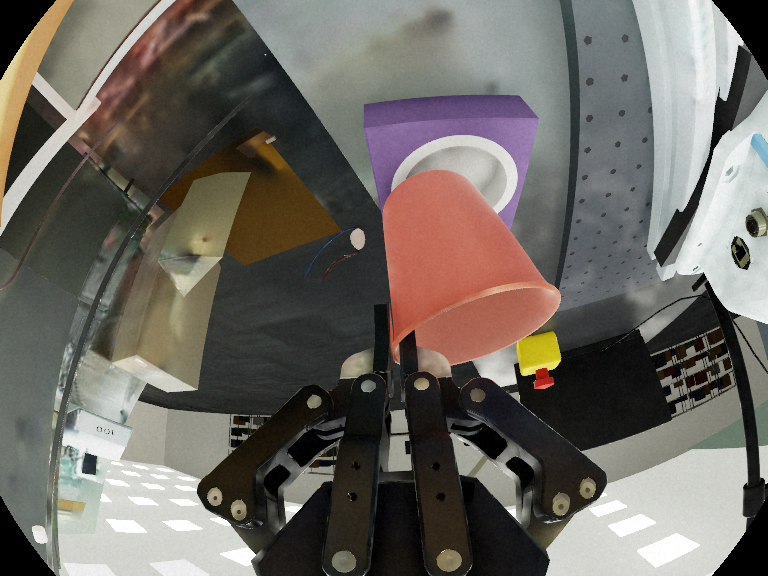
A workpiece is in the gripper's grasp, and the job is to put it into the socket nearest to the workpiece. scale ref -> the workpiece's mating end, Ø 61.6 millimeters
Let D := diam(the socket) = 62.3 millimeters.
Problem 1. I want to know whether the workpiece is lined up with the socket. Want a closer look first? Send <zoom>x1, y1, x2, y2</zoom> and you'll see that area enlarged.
<zoom>270, 100, 550, 380</zoom>
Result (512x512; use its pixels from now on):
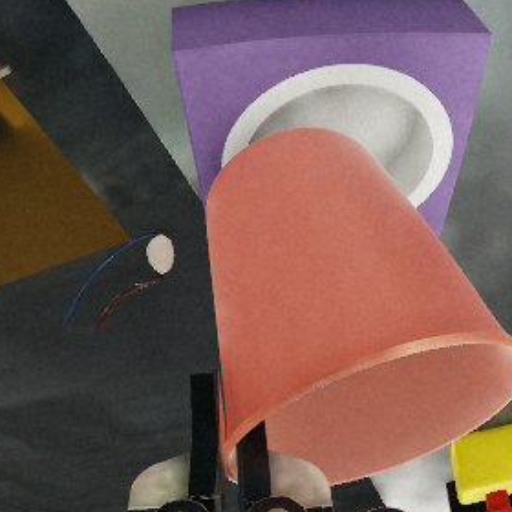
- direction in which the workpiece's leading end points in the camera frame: [-0.19, -0.83, 0.52]
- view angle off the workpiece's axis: 46.2°
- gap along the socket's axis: 4.6 mm
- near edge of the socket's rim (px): [323, 87]
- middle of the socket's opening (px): [340, 163]
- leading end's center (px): [292, 195]
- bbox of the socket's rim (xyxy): [243, 83, 432, 227]
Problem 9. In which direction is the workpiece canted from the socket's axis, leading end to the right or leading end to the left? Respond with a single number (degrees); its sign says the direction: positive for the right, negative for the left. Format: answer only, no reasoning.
-8.4
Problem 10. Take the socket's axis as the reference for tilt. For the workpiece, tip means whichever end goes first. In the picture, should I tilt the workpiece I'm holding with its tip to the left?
No
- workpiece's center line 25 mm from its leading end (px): [315, 251]
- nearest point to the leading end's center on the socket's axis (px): [343, 173]
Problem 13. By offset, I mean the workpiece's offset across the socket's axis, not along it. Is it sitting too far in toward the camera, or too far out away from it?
Too far out away from it
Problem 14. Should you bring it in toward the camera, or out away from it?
In toward the camera
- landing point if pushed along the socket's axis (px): [290, 185]
